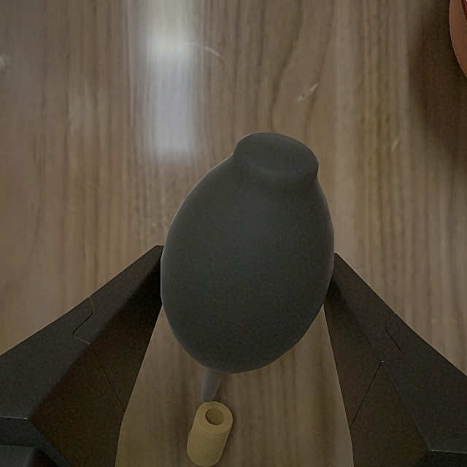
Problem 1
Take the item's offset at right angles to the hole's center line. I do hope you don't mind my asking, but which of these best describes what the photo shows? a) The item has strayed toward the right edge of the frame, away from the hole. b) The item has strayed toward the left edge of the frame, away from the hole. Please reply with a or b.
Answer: b

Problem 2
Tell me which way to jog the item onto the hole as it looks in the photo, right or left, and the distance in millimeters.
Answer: Right, 6.3 millimeters

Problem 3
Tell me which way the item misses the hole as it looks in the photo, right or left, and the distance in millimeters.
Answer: Left, 6.3 millimeters

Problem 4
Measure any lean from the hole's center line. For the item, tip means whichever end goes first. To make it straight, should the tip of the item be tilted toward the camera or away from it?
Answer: The tip should be tilted 16° toward the camera.

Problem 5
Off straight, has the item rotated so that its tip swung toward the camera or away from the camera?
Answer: Away from the camera

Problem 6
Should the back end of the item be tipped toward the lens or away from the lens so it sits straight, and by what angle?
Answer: Away from the lens, 16°
